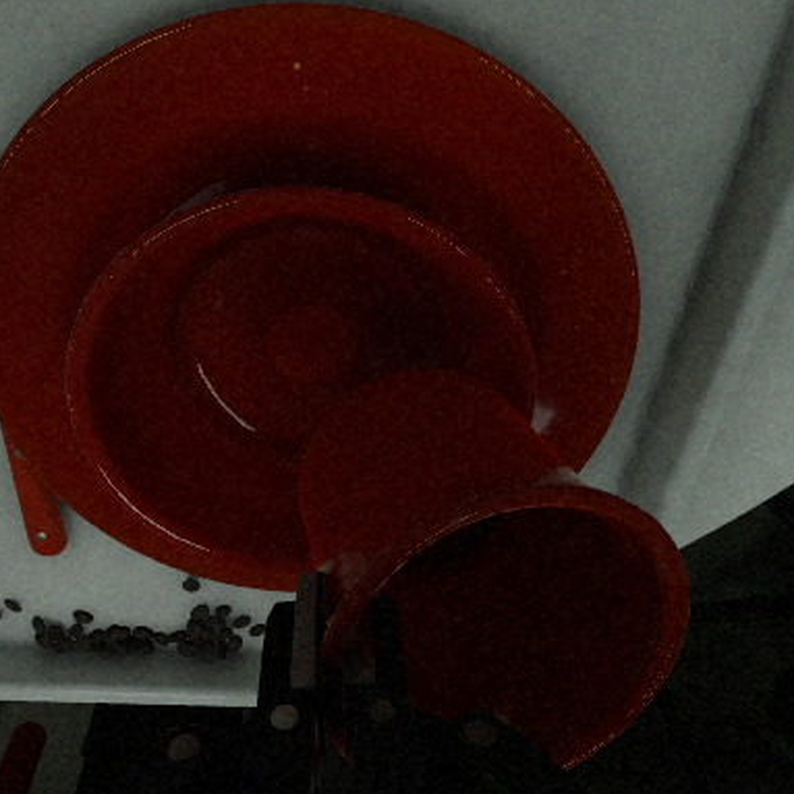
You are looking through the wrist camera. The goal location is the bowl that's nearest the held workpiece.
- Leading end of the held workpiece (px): (413, 474)
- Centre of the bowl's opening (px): (304, 416)
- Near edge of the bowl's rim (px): (284, 201)
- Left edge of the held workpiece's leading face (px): (298, 491)
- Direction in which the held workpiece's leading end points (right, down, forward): [-0.21, -0.37, 0.90]
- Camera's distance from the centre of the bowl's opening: 24.9 cm
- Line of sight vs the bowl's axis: 36°
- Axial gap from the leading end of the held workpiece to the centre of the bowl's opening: 22 mm
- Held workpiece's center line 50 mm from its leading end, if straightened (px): (431, 595)
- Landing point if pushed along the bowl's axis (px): (408, 434)
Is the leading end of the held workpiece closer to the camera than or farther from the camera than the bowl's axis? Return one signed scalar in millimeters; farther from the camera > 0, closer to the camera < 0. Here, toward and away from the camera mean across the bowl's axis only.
10
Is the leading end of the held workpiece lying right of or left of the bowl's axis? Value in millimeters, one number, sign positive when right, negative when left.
37
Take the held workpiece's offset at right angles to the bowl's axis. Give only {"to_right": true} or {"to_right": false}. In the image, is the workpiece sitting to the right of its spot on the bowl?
{"to_right": true}
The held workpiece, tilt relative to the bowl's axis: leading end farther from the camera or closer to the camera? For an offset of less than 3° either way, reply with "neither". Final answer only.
Farther
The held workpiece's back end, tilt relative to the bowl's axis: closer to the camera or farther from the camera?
Closer
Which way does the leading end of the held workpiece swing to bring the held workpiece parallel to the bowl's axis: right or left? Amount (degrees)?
Right, 11°
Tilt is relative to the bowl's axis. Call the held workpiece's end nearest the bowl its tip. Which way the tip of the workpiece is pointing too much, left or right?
It points too much to the left.
